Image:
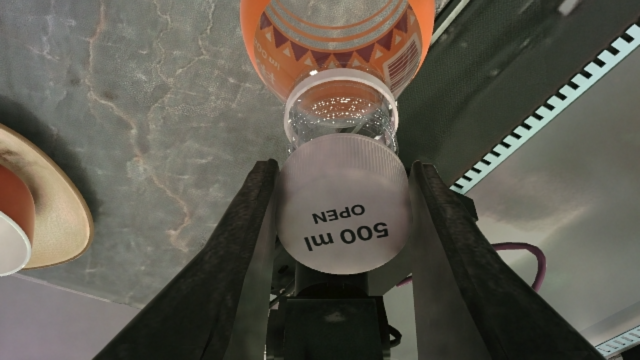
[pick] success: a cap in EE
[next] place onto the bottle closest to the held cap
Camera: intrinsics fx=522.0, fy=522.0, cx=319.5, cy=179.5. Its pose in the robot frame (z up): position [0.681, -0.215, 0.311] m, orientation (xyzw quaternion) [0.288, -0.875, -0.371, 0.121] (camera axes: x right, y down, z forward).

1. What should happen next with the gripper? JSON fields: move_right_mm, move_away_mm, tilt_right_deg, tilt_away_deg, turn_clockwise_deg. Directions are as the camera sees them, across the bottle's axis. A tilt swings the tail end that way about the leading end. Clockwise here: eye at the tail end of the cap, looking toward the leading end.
{"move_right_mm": -0.1, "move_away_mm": -1.6, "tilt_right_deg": 0, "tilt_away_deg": 11, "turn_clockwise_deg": 0}
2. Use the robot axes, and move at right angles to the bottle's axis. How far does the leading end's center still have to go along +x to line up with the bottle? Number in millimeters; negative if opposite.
+1.1
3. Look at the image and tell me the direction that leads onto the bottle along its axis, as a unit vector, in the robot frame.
[0.00, 0.00, -1.00]
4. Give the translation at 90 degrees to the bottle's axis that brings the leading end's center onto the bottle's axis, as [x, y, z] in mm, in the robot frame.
[1.1, -1.2, 0.0]
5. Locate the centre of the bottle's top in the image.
(341,159)
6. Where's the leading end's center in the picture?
(342,188)
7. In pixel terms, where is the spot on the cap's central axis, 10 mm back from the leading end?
(343,216)
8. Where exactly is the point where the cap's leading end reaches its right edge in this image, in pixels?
(407,186)
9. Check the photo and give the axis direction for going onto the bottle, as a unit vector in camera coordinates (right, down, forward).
[0.00, -0.72, 0.70]
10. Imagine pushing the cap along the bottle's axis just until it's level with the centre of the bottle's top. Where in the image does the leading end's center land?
(341,164)
